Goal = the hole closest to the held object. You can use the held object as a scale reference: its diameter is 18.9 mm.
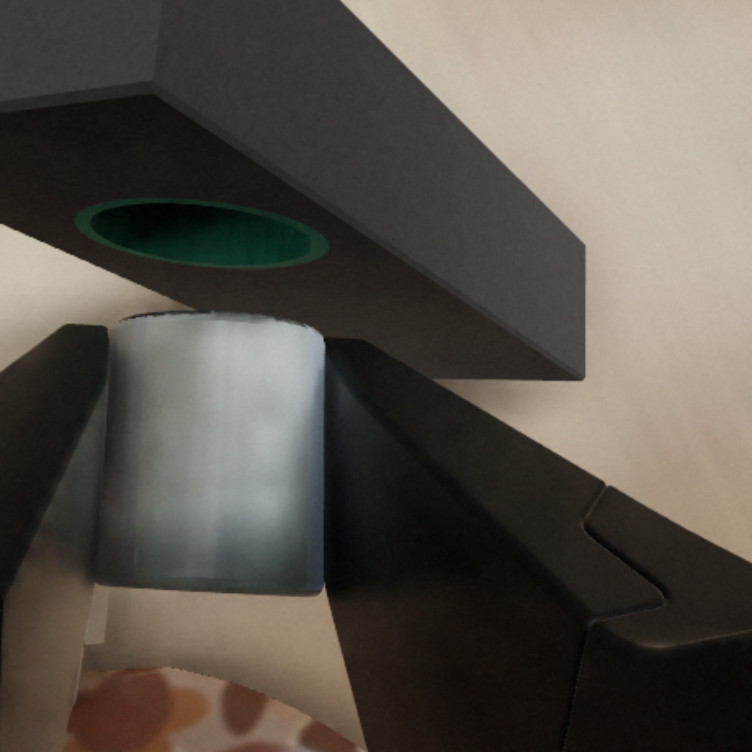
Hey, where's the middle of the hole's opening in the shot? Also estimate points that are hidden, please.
[200, 236]
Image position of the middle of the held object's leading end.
[215, 330]
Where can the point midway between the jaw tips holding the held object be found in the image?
[189, 388]
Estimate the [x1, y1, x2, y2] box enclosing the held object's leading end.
[106, 307, 324, 350]
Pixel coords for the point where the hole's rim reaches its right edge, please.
[312, 248]
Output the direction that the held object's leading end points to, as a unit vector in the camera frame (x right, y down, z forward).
[0.05, -0.95, 0.32]
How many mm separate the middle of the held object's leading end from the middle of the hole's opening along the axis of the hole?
8 mm
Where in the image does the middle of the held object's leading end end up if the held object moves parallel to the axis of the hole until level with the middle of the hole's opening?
[224, 239]
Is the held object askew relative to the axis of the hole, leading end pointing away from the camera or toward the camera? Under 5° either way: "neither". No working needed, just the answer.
neither
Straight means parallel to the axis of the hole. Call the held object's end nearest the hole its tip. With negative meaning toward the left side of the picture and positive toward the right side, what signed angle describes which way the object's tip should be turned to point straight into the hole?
+4°
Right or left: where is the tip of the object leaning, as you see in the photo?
left
